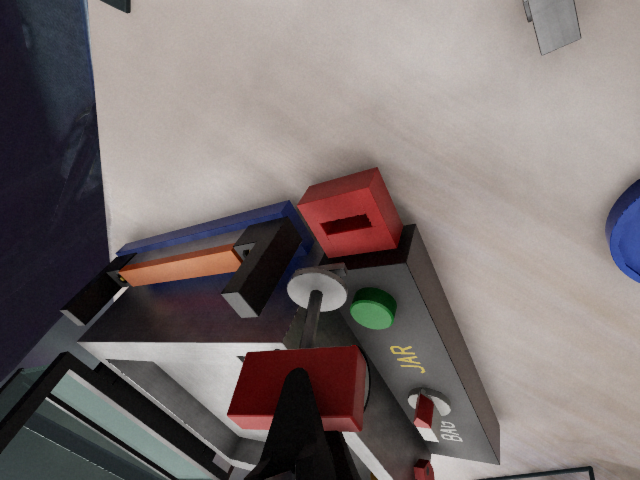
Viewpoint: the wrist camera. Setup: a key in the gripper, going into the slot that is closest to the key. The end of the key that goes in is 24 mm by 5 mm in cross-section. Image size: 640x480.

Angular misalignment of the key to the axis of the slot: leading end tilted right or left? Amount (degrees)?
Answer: 11° left
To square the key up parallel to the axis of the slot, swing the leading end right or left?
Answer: Right
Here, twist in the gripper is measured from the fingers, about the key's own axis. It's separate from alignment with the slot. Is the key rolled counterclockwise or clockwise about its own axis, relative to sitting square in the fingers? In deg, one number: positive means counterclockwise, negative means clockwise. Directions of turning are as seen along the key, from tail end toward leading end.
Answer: -9
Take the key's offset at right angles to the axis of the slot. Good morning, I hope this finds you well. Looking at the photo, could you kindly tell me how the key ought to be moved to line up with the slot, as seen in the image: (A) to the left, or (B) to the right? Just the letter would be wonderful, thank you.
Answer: B
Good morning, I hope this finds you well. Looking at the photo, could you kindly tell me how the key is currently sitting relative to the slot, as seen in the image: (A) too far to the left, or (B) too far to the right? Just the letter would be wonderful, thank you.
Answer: A
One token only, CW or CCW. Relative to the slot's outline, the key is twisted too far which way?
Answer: CW
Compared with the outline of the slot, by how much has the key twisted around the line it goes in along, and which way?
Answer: Clockwise, 8°.
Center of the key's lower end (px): [321, 267]
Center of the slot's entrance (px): [345, 225]
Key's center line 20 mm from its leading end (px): [314, 303]
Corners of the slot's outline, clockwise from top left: [320, 223], [365, 214], [371, 226], [326, 234]
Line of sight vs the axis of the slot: 42°
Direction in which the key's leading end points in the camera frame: [0.15, -0.68, 0.72]
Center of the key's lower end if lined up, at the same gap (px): [324, 269]
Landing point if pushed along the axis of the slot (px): [342, 223]
